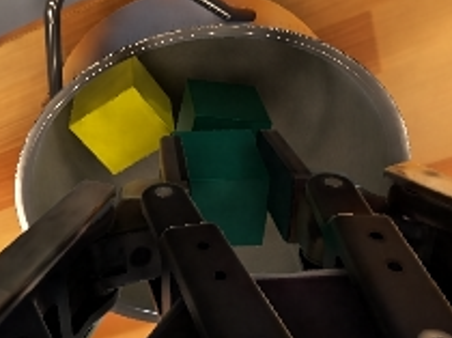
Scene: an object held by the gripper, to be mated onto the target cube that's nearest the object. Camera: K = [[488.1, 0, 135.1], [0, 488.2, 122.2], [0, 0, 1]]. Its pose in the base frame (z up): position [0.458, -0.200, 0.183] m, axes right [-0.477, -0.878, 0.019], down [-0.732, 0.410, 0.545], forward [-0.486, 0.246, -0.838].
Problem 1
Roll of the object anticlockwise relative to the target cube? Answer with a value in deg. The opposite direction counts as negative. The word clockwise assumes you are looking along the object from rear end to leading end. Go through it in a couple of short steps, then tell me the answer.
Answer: Across its leading end, its midline runs from (169, 164) to (247, 161)
Matched to the target cube, that would run from (170, 159) to (246, 166)
So it's rolled about 9° anticlockwise
Final answer: 9
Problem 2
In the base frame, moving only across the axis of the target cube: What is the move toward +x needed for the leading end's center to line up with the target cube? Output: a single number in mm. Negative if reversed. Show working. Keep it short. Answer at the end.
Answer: Move to the right ≈ 7.3 mm, along [-0.20, -0.98, 0.00]
Move further from the camera ≈ 0.0 mm, along [-0.98, 0.20, 0.00]
x: 7.3 × -0.2 + 0.0 × -0.98 = -1.5 mm
Final answer: -1.5
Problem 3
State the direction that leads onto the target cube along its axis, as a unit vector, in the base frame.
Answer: [0.00, 0.00, -1.00]
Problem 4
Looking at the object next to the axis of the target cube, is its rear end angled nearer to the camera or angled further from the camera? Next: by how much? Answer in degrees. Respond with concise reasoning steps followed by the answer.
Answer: Leading end at (208, 162)
20 mm back along its center line: (218, 197)
If it were straight, that would be at (216, 198)
The difference has a component of 1.3 px nearer to the camera
At about 2.18 px/mm, that's 1.3 / 2.18 = 0.6 mm
Its rear end leans asin(0.6 / 20) = 2° that way, so its leading end points further from the camera
Final answer: Nearer, 2°
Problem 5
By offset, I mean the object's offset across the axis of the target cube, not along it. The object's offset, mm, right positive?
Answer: -7.3 mm
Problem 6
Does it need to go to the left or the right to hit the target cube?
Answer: right
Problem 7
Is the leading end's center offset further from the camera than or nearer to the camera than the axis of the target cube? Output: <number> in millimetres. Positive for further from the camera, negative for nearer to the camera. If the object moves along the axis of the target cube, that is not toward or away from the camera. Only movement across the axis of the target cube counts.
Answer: 0.0
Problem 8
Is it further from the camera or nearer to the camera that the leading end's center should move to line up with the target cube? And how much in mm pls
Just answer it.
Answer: 0.0 mm
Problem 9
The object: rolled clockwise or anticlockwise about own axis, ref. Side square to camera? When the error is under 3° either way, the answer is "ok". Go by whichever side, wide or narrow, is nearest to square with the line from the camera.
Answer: Clockwise
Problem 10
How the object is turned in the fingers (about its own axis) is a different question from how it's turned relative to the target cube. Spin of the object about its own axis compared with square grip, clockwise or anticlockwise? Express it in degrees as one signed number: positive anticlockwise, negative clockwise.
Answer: -1
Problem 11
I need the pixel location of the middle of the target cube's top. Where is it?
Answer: (225, 151)
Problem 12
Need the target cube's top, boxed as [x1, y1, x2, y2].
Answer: [180, 114, 273, 184]
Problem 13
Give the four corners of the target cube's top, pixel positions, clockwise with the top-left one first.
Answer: (195, 114), (273, 123), (252, 184), (180, 177)
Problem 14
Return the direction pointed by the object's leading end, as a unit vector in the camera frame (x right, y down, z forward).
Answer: [-0.04, -0.51, 0.86]
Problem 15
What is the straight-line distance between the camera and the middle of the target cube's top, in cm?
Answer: 19.0 cm
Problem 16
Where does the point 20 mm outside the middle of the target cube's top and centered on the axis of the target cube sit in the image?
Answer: (235, 185)
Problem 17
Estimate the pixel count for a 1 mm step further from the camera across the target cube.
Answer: 2.1
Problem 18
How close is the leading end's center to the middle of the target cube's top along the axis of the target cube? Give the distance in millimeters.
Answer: 4.4 mm
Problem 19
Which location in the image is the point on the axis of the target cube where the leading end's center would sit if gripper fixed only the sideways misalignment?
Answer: (227, 158)
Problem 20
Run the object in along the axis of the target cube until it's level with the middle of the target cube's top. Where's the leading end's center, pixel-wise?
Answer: (206, 155)
